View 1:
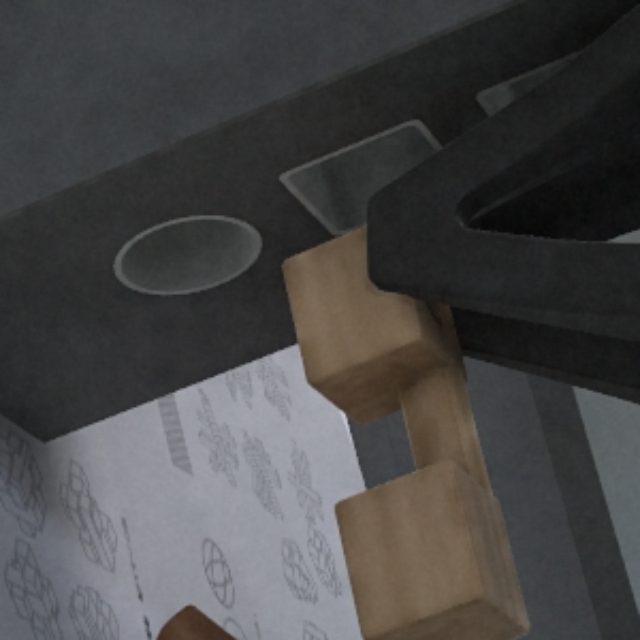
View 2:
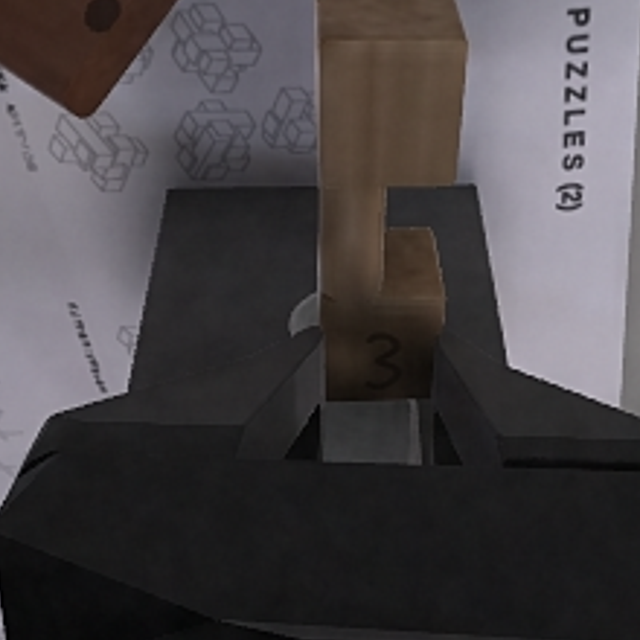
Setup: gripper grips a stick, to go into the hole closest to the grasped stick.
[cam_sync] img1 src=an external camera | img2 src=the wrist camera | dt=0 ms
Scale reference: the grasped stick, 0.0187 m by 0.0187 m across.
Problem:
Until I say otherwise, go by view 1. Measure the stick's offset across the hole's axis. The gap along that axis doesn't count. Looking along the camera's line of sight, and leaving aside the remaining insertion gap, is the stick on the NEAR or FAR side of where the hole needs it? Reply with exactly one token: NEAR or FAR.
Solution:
NEAR
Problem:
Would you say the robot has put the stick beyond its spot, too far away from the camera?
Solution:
No
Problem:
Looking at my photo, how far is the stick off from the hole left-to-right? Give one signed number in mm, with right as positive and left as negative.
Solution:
-5.2 mm
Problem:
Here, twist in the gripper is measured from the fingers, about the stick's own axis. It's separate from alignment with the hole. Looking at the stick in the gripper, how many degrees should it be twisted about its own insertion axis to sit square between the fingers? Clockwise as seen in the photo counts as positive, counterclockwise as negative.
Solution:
5.9°
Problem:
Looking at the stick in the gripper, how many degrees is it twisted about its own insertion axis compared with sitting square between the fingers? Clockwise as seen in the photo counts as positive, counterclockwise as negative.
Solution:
-5.9°
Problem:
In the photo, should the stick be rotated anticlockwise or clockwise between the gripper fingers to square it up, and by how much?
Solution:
It should be rotated 5.9° clockwise between the fingers.
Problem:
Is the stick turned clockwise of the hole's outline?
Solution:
No.
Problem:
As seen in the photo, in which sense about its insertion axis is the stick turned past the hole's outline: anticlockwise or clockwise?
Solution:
anticlockwise
